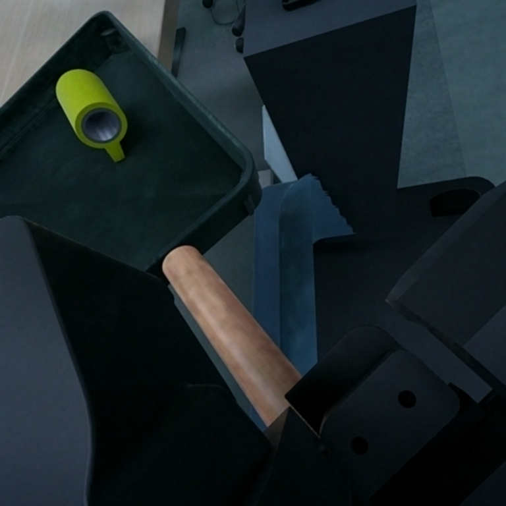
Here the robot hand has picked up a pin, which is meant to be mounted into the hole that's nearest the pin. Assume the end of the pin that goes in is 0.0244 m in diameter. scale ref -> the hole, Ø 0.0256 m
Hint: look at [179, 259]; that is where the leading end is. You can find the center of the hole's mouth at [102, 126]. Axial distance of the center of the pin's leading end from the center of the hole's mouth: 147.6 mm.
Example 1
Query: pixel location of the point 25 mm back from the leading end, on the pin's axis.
[199, 286]
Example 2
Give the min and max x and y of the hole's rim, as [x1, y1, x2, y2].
[85, 111, 118, 140]
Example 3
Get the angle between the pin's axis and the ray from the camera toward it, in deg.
50
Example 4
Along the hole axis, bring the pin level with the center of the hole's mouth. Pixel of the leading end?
[101, 128]
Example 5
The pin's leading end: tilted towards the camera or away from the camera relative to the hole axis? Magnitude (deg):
7° away
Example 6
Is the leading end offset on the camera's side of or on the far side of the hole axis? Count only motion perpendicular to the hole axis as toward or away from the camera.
Far side
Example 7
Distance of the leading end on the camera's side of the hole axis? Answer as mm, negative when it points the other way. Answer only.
-1.6
